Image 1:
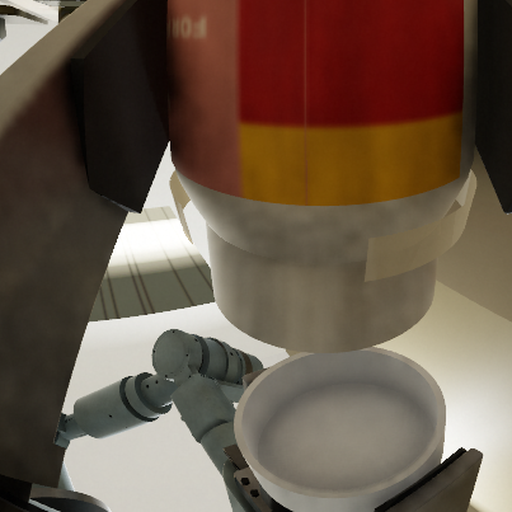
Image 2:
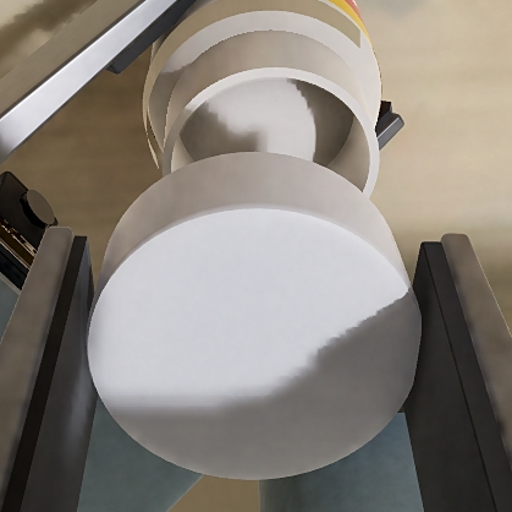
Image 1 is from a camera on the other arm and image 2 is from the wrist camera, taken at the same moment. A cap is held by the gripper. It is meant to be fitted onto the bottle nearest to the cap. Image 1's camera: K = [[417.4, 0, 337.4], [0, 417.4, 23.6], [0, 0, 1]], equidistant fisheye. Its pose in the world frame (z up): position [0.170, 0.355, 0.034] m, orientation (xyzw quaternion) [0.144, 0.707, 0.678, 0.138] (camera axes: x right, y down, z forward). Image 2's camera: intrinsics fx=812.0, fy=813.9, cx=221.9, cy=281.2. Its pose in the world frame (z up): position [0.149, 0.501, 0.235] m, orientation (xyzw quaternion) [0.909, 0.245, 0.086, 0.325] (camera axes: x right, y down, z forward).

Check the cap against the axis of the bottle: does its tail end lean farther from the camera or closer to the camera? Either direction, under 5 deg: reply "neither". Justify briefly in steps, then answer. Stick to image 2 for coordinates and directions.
Leading end at (251, 292)
10 mm back along its center line: (252, 324)
If it were straight, that would be at (252, 330)
The difference has a component of 6.3 px closer to the camera
At about 4.47 px/mm, that's 6.3 / 4.47 = 1.4 mm
Its tail end leans asin(1.4 / 10) = 8° that way, so its leading end points farther from the camera
=> Closer
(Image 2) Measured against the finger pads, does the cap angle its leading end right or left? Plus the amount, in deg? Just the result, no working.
Left, 1 deg
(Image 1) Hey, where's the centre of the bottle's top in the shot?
(324, 283)
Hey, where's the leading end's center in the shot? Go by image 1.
(338, 412)
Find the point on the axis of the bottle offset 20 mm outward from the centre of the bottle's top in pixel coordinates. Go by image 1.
(325, 349)
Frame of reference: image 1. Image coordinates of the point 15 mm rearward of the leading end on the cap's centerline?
(344, 439)
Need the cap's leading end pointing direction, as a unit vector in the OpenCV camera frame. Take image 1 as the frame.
[-0.11, -0.99, -0.04]
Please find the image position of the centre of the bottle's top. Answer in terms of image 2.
(270, 170)
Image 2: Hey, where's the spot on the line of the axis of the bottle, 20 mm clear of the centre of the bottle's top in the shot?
(274, 224)
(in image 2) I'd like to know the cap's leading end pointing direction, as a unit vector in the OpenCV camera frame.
[0.00, -0.52, 0.86]
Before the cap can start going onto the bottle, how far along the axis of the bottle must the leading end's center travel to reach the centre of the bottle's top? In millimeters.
40.4 mm
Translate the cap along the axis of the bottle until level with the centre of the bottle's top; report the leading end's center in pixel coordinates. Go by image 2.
(246, 170)
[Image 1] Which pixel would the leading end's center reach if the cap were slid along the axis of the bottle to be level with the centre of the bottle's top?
(338, 293)
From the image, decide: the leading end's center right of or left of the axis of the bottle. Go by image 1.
Right
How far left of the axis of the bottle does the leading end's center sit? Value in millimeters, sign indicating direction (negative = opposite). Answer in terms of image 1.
-3.0
